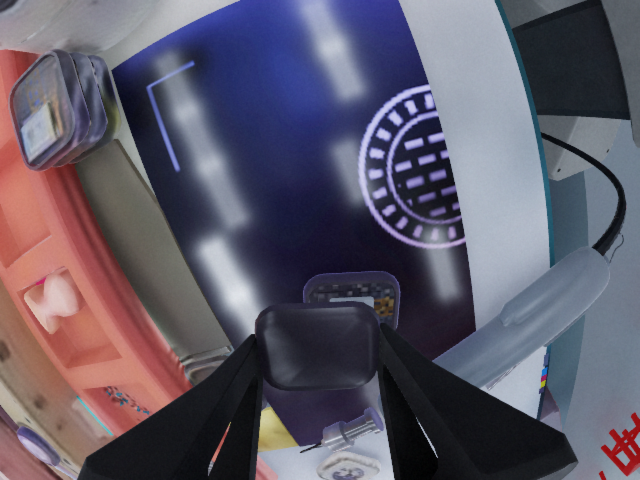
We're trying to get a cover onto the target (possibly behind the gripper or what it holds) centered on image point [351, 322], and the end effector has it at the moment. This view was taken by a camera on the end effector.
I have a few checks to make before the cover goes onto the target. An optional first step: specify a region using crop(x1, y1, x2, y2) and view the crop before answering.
crop(170, 180, 420, 430)
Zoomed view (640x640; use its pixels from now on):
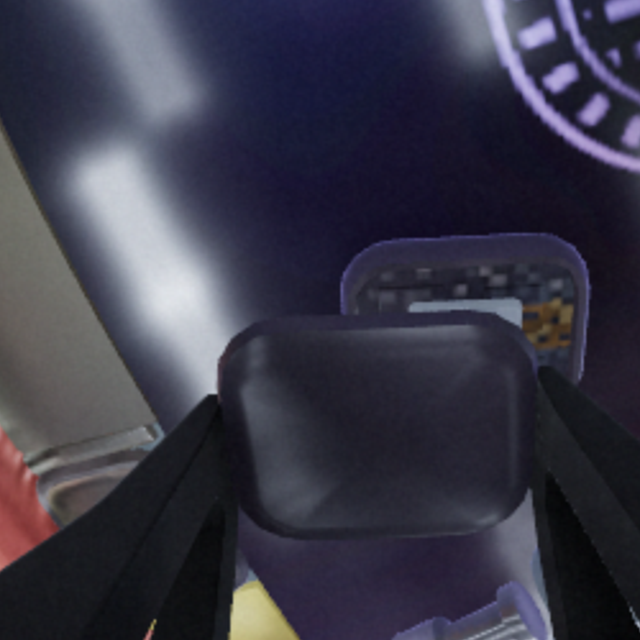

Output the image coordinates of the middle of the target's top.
[465, 364]

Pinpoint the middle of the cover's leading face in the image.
[379, 429]

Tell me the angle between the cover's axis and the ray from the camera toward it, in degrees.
33

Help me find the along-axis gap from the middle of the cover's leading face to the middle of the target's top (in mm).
33.6

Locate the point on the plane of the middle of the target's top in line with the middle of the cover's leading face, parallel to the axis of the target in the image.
[376, 306]

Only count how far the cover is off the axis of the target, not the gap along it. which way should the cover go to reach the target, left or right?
right

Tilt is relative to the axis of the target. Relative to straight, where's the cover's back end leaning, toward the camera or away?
It's leaning toward the camera.

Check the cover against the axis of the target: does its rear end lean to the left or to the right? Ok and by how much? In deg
1 degree right

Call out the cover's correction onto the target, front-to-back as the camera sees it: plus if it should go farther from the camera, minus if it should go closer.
+14.3 mm

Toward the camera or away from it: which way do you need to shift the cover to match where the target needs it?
Away

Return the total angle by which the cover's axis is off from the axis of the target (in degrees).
6
